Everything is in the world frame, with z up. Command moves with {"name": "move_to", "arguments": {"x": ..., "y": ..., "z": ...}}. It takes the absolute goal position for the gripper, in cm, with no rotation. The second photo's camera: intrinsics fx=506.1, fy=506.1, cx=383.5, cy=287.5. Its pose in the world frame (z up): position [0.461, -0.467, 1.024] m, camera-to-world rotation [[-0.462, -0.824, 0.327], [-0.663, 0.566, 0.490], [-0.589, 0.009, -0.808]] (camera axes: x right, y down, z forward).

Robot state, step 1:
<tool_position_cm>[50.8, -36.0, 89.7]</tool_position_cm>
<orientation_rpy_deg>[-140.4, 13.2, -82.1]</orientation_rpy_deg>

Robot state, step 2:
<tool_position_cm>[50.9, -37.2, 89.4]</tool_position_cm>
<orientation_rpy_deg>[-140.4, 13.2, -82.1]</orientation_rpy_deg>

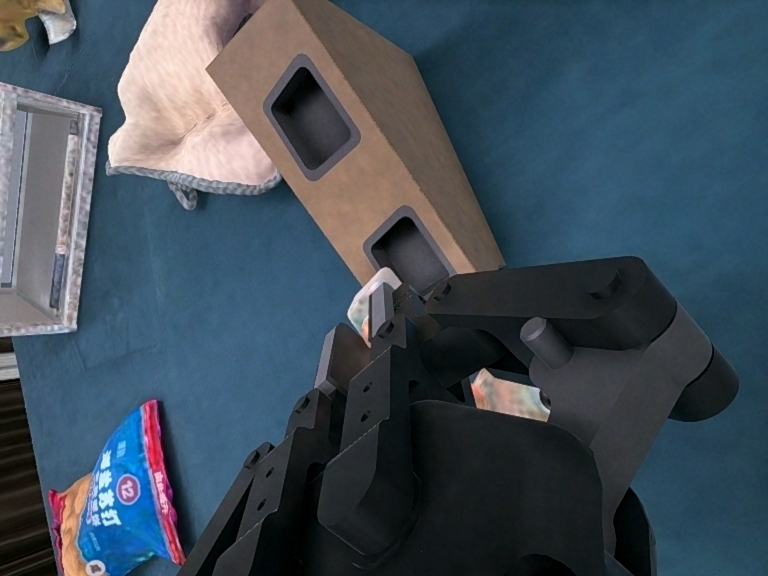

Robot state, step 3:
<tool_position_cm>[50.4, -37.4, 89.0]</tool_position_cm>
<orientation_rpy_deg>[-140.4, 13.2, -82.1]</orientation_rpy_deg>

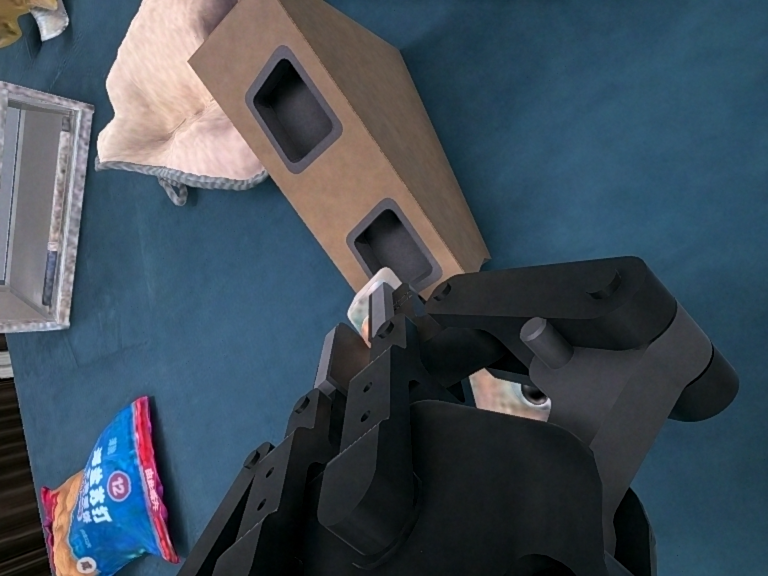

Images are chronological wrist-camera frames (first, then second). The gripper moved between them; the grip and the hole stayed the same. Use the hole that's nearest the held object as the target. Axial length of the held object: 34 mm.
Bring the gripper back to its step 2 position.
{"name": "move_to", "arguments": {"x": 50.9, "y": -37.2, "z": 89.4}}

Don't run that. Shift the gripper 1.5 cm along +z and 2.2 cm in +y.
{"name": "move_to", "arguments": {"x": 50.4, "y": -35.2, "z": 90.5}}

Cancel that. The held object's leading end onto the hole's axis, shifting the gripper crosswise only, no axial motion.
{"name": "move_to", "arguments": {"x": 51.7, "y": -38.5, "z": 89.7}}
